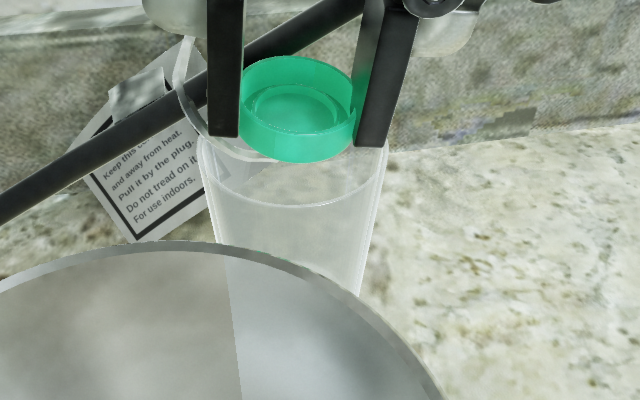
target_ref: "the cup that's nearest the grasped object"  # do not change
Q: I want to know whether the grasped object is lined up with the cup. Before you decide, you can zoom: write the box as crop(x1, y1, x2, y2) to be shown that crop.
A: crop(100, 0, 450, 350)
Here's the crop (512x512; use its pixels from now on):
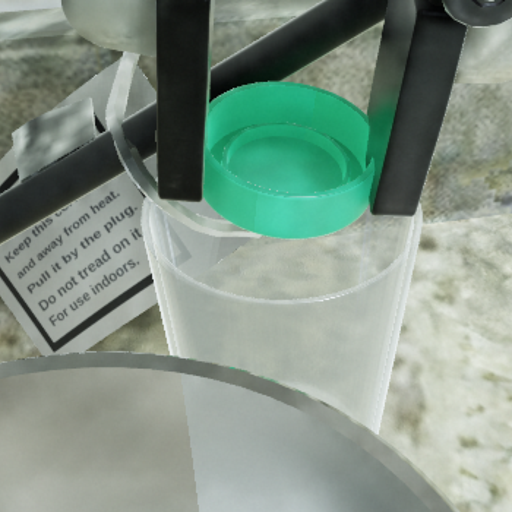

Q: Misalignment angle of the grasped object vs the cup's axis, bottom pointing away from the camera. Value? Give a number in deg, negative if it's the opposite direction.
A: 4.1

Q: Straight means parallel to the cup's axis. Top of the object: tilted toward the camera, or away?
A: Toward

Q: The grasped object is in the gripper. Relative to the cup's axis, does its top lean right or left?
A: Right

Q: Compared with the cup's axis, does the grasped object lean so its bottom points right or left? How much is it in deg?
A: Left, 5.8°

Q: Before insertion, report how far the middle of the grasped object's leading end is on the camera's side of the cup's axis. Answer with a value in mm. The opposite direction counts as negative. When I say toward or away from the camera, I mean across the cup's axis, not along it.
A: 10.8
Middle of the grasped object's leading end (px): [284, 179]
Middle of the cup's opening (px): [282, 206]
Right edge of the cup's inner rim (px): [414, 206]
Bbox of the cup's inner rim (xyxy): [149, 133, 415, 297]
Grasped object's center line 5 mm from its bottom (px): [287, 156]
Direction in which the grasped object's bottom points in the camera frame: [-0.13, 0.67, 0.73]
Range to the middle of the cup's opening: 16.7 cm
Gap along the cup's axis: 14.3 mm
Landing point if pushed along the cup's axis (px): [285, 244]
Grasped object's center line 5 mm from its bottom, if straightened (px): [284, 154]
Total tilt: 7.1°
